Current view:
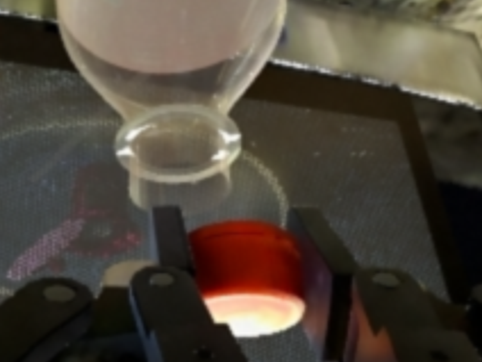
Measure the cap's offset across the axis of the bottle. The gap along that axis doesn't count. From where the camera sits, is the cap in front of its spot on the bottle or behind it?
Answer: behind

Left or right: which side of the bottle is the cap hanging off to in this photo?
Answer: right

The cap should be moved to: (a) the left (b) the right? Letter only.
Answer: a

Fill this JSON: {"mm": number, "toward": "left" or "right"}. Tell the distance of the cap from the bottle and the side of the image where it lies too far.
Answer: {"mm": 12.5, "toward": "right"}
